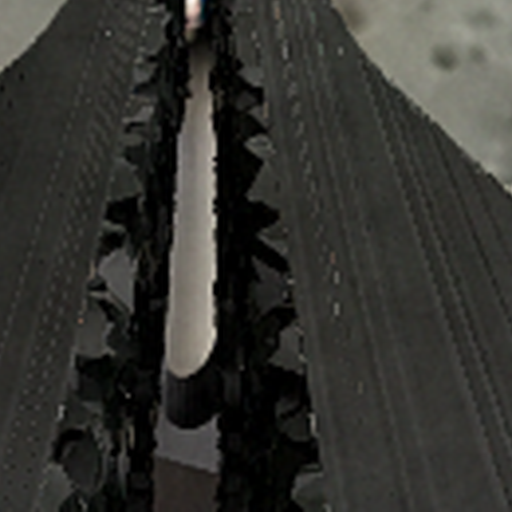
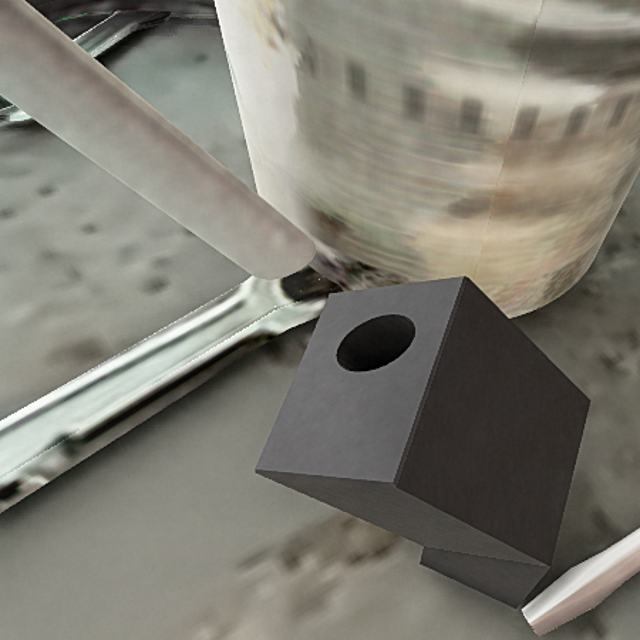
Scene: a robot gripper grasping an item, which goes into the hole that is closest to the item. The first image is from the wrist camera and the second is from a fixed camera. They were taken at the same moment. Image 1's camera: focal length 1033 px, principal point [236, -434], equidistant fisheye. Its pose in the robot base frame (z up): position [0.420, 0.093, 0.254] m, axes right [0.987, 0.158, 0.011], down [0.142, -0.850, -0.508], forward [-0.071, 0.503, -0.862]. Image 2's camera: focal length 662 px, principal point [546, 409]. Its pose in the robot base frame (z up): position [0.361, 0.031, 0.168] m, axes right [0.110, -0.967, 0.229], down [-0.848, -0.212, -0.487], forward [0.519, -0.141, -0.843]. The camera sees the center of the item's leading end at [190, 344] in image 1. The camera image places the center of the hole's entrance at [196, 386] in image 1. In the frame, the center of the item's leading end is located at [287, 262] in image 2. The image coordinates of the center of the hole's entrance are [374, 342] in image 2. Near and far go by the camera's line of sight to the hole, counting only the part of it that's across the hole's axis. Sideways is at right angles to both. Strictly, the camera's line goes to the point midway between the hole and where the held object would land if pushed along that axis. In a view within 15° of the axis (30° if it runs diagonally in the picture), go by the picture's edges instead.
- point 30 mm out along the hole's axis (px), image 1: [197, 295]
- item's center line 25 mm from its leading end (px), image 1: [193, 253]
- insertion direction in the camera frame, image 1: [-0.03, 0.96, 0.29]
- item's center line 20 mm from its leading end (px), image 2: [148, 155]
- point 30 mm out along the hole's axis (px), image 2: [214, 224]
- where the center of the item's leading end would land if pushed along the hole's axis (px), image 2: [390, 340]
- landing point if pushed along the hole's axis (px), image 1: [190, 403]
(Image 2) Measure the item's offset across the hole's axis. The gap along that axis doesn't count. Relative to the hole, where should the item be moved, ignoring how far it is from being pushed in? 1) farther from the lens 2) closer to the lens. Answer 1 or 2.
1
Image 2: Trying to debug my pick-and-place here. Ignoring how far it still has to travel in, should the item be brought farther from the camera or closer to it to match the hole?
Farther
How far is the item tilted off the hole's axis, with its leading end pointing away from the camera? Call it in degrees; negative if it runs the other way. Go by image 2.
-1
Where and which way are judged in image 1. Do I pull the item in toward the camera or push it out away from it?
Push it out away from the camera, 3.3 mm.
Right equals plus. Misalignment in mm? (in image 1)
-0.9 mm
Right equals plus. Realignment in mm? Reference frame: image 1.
0.9 mm
